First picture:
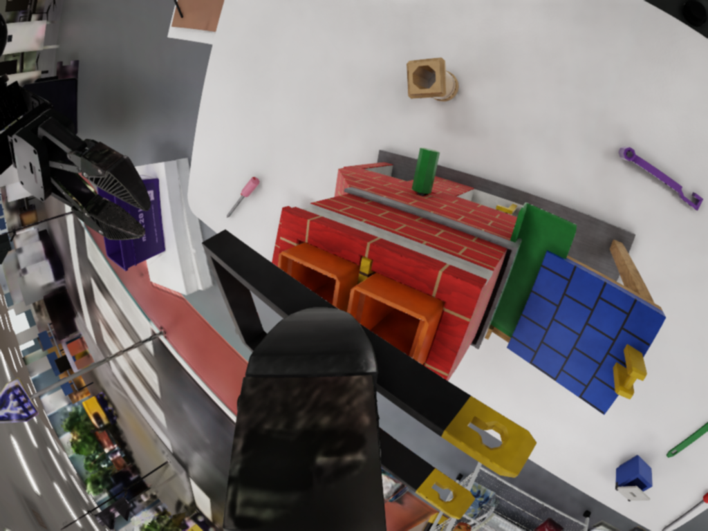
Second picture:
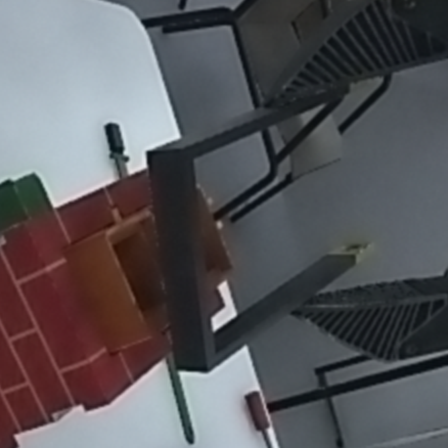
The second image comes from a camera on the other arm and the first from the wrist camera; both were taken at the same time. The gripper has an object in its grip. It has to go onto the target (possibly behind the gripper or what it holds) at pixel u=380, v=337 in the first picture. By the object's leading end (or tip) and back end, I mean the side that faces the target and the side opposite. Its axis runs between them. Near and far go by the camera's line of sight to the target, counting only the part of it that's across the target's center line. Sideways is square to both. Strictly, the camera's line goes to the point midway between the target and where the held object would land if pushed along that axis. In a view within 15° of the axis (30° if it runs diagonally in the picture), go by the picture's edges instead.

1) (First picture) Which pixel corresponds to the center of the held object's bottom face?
[344, 367]
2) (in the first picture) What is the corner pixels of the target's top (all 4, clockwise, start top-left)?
[350, 282], [431, 319], [408, 387], [339, 350]
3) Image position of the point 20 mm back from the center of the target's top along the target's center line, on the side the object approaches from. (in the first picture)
[358, 357]
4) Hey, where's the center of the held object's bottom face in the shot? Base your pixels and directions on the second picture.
[265, 210]
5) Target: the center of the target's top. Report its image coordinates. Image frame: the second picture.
[201, 238]
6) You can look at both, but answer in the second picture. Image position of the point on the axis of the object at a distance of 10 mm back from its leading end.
[288, 209]
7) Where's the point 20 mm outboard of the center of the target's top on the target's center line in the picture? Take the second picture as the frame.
[243, 220]
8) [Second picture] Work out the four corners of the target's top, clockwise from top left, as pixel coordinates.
[160, 201], [200, 180], [238, 272], [201, 300]
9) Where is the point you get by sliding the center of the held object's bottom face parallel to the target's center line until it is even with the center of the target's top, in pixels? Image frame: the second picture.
[200, 238]
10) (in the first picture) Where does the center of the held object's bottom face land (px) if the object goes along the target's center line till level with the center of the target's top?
[379, 335]
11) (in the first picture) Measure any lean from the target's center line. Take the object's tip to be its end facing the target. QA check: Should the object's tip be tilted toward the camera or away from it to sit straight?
The tip should be tilted 20° away from the camera.
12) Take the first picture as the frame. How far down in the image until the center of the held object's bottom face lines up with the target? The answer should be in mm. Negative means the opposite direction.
+1
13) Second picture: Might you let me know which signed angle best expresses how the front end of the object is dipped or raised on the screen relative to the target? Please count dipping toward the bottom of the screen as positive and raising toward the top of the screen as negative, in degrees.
-19°
